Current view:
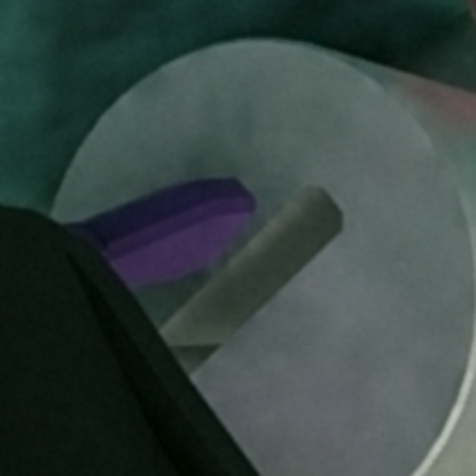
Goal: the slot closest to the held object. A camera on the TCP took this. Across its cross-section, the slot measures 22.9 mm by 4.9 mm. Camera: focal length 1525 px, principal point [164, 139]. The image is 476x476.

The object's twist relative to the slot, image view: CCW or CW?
CCW
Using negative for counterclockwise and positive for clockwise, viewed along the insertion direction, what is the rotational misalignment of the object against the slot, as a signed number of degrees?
-5.4°
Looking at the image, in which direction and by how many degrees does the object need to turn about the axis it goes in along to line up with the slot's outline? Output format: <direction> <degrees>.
clockwise 5.4
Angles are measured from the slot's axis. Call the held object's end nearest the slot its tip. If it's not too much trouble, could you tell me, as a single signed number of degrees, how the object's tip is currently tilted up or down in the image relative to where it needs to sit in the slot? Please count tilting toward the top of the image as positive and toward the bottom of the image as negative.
+5.9°
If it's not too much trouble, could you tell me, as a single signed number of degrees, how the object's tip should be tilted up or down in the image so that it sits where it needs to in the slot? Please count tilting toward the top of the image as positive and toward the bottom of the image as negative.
-5.9°
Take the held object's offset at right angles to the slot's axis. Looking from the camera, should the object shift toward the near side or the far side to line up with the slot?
Near side
